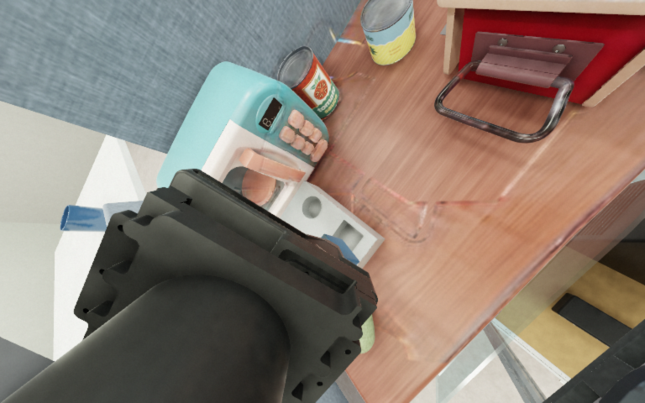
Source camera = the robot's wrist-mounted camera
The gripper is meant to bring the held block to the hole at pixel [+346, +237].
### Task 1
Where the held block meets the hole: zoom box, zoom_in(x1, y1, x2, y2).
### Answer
zoom_in(290, 230, 410, 350)
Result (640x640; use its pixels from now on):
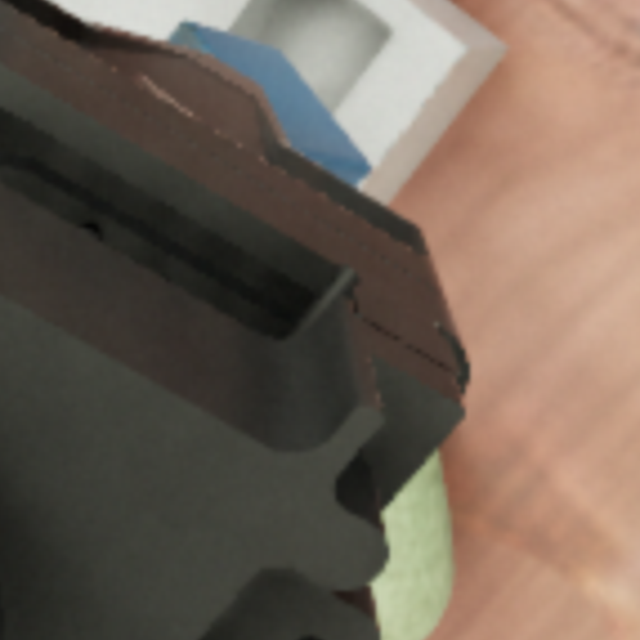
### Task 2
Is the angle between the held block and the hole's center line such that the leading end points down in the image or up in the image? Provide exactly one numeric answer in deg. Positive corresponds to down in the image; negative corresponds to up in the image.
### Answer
+11
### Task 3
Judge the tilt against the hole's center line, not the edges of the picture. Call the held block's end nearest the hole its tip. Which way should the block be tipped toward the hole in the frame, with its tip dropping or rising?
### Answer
rising
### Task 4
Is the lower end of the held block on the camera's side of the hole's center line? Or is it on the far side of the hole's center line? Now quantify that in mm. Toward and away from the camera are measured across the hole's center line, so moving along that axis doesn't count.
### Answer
Camera's side, 6.5 mm
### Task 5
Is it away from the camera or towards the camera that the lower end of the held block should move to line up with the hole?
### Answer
Away
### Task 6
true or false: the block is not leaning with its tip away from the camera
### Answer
true
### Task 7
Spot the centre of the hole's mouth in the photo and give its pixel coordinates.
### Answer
(300, 41)
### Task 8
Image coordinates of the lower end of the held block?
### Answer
(272, 162)
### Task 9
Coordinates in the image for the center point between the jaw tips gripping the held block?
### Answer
(169, 153)
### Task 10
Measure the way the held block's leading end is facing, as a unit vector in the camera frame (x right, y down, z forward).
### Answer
[0.62, 0.31, 0.72]
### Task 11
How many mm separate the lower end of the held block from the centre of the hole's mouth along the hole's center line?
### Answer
Unclear from this far: about 16 to 41 mm. A closer look would settle it.
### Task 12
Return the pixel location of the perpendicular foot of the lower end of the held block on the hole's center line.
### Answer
(228, 40)
